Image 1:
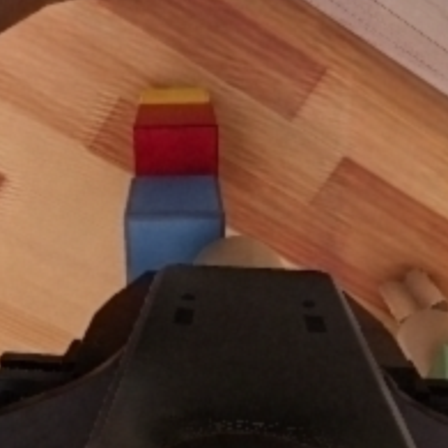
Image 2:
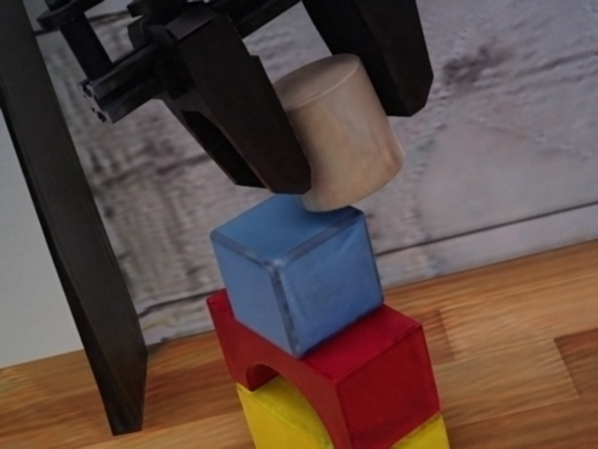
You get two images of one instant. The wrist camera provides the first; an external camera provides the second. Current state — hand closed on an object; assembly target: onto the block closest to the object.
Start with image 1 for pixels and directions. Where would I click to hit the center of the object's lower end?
(238, 282)
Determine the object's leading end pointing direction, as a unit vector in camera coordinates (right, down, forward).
[0.05, -0.07, 1.00]
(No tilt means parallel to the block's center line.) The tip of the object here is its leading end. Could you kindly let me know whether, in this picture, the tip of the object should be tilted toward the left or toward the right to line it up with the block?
The tip should be tilted toward the left.
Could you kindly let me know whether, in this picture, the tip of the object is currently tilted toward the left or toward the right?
The tip is tilted toward the right.
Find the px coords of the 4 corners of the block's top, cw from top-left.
(122, 216), (225, 213), (225, 298), (126, 302)
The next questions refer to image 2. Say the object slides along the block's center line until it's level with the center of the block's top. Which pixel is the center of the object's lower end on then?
(355, 194)
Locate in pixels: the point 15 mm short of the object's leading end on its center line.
(328, 130)
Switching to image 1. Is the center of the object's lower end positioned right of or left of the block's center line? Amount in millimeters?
17.9 mm right
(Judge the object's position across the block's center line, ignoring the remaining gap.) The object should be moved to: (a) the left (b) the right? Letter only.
a
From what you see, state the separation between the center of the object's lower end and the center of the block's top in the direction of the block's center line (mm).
4.0
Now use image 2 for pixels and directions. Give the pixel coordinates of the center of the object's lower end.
(352, 180)
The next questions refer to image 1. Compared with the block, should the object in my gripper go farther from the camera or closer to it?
It should go closer to the camera.
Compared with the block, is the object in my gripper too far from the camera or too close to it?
It's too far from the camera.
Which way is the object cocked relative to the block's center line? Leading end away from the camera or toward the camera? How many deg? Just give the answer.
12.1° away
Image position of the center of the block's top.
(175, 258)
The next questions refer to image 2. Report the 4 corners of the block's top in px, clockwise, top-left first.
(205, 231), (297, 178), (365, 209), (270, 267)
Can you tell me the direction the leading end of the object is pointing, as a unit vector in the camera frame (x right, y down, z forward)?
[0.42, 0.82, 0.38]
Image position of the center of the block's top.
(284, 220)
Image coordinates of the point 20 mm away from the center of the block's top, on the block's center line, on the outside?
(265, 151)
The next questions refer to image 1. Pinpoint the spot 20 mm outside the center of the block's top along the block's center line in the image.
(175, 301)
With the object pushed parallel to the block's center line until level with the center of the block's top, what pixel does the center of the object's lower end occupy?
(236, 274)
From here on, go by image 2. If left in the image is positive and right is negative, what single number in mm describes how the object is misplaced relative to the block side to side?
-19.2 mm
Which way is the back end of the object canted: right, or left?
It's canted left.
